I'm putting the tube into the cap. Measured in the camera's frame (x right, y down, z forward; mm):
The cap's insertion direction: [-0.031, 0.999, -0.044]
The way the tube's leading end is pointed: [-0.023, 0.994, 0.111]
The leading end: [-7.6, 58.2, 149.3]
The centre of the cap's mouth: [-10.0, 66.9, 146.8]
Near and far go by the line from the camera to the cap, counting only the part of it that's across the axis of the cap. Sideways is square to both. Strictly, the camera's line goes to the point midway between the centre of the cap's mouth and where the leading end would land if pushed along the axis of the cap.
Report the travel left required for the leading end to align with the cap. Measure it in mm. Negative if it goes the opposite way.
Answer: 2.2
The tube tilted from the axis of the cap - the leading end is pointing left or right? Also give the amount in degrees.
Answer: 1° right
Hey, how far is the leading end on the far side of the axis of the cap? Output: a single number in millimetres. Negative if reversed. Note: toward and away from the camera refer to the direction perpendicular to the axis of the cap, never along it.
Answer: 2.0
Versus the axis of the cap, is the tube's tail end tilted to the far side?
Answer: no
